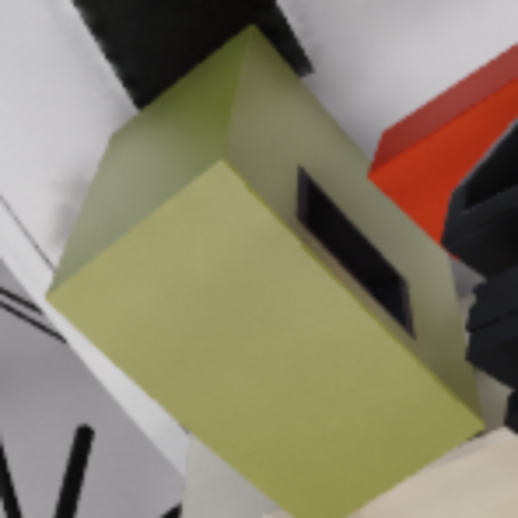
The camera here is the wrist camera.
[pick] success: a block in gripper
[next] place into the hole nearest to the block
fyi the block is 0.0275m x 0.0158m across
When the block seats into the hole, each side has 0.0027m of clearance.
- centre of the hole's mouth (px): (355, 252)
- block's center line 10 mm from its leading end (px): (453, 175)
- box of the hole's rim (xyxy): [305, 177, 406, 328]
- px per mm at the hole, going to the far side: 1.4
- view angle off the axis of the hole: 73°
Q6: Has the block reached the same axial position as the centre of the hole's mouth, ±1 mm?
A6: no
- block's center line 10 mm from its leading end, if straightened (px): (456, 170)
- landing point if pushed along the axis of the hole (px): (347, 248)
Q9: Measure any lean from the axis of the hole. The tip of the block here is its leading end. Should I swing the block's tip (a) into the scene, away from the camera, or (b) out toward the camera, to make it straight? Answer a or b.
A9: b
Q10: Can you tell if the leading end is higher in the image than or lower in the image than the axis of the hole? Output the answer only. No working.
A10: higher
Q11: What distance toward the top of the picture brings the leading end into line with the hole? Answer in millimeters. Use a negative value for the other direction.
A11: -1.8
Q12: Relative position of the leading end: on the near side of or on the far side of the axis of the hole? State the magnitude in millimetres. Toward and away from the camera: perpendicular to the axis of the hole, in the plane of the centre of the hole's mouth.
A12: Can't tell exactly from this view: probably between 6.0 mm to the near side and 5.0 mm to the far side. A closer look or another angle would help.
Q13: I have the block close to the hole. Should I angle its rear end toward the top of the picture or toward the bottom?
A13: Top
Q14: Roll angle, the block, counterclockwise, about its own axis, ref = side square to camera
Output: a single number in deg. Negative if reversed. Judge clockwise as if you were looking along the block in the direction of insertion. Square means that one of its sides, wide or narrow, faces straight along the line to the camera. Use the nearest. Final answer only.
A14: +26
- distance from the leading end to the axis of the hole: 3.7 mm
